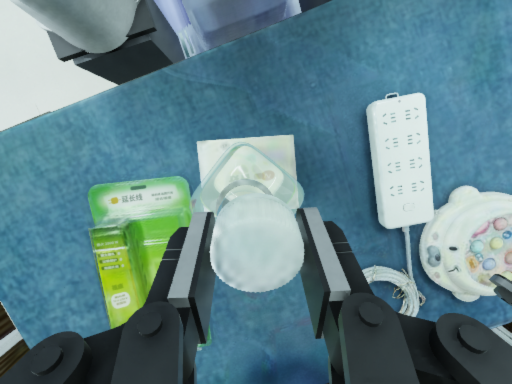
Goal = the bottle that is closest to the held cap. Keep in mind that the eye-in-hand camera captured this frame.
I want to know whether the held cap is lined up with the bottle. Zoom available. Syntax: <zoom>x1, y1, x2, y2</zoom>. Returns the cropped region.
<zoom>170, 120, 350, 300</zoom>
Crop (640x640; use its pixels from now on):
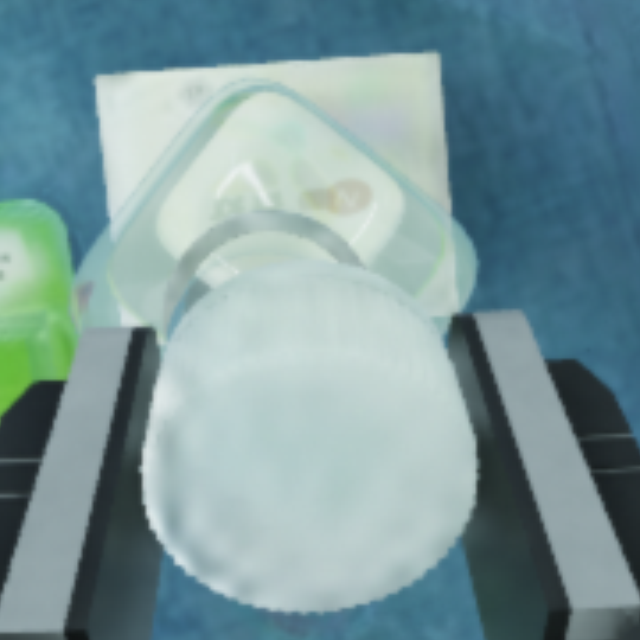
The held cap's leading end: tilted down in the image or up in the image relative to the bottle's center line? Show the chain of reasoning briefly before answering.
Leading end at (305, 388)
10 mm back along its center line: (308, 445)
If it were straight, that would be at (306, 420)
The difference has a component of 25.6 px down in the image
At about 9.52 px/mm, that's 25.6 / 9.52 = 2.7 mm
Its rear end leans asin(2.7 / 10) = 16° that way, so its leading end points up in the image
Final answer: up
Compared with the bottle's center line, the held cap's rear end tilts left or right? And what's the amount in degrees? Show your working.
Leading end at (305, 388)
10 mm back along its center line: (308, 445)
If it were straight, that would be at (306, 420)
The difference has a component of 1.8 px right
At about 10.01 px/mm, that's 1.8 / 10.01 = 0.2 mm
Its rear end leans asin(0.2 / 10) = 1° that way, so its leading end points left
Final answer: right, 1 deg
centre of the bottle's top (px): (270, 317)
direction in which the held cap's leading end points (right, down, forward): [-0.03, -0.43, 0.90]
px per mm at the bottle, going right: 6.7
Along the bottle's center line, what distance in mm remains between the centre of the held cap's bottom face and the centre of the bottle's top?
Hard to tell from nearly end-on: roughly 31 to 45 mm. A look from the side would settle it.
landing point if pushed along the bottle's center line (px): (302, 313)
